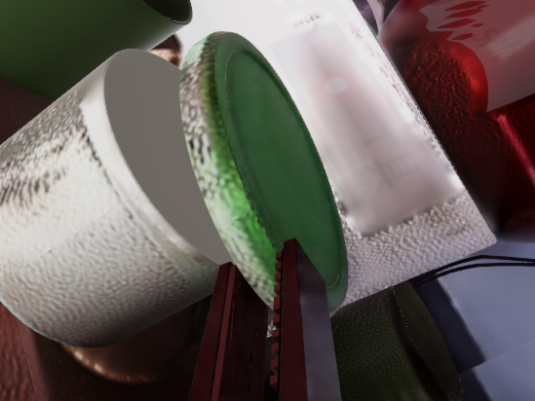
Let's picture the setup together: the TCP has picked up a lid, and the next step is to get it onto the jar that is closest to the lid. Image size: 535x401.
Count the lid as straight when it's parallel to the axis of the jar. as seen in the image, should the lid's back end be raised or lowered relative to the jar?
it should be raised.
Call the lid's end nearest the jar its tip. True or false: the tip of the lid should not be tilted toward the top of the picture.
True
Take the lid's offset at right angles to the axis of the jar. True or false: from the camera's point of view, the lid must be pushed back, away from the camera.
True
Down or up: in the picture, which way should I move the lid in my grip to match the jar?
up
